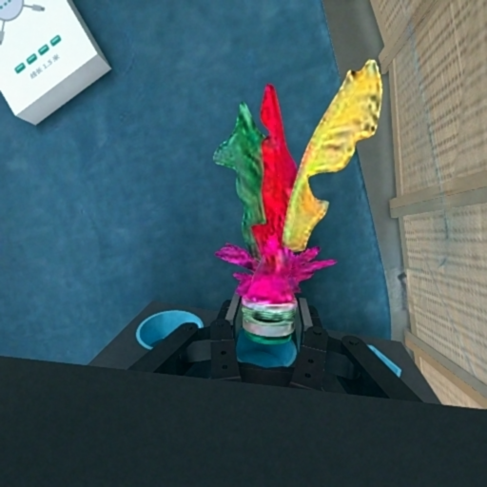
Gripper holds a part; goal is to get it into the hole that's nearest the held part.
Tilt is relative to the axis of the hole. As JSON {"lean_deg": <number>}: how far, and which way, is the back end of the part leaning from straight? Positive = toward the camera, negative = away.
{"lean_deg": -15}

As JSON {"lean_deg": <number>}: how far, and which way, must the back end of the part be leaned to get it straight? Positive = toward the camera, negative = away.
{"lean_deg": 15}

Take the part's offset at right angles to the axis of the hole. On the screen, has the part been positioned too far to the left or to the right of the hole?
It has been positioned too far to the right.

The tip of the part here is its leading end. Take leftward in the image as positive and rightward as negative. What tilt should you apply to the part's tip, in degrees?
5°
